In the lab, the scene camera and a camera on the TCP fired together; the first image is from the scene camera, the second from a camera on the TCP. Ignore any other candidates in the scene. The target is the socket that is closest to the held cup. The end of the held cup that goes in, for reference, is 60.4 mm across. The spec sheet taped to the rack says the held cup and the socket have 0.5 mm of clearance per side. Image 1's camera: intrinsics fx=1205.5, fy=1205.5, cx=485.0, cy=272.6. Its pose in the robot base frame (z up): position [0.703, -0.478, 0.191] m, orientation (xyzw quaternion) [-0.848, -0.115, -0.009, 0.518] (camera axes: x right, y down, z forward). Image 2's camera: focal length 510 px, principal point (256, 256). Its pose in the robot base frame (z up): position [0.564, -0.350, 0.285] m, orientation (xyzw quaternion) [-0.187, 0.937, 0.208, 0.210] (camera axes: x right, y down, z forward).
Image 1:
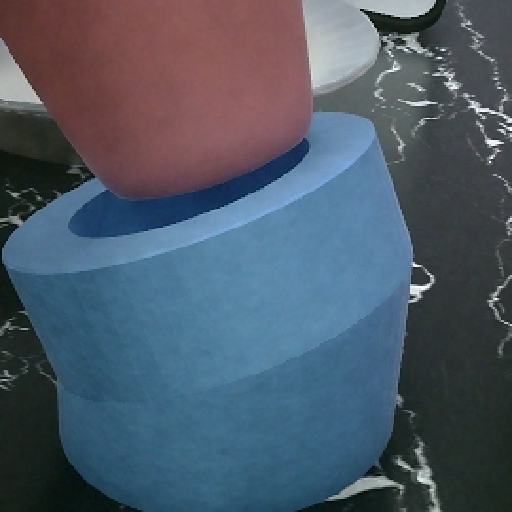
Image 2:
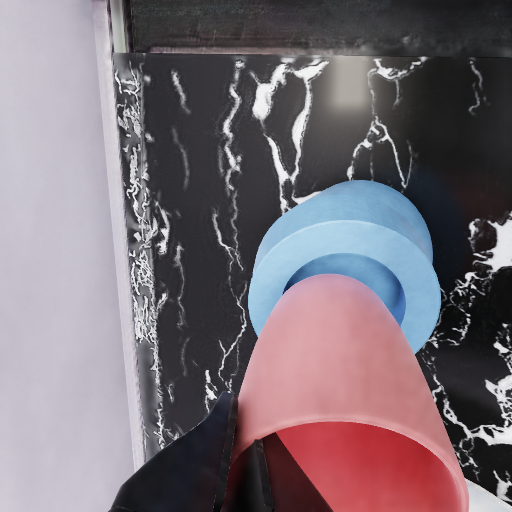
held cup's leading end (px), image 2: (328, 316)
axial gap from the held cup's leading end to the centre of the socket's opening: 2 mm
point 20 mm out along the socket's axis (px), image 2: (344, 331)
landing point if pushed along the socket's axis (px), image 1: (218, 170)
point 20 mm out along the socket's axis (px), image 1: (160, 106)
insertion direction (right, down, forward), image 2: [0.10, -0.46, 0.88]
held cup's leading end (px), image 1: (214, 161)
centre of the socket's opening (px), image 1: (190, 182)
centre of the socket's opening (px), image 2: (342, 307)
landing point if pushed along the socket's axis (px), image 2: (328, 313)
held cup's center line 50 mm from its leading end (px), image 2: (332, 385)
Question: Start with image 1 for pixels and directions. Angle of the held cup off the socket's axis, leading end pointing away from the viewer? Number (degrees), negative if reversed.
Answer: 0
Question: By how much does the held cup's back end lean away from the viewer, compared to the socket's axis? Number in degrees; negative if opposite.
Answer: 0
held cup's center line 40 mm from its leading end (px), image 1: (155, 4)
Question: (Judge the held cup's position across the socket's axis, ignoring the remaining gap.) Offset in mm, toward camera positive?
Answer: -2 mm
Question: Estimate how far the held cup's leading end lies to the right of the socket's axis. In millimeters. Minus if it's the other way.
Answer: 7
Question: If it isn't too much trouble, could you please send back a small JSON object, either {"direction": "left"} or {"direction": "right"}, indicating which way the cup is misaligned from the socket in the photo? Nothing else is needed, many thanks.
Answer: {"direction": "right"}
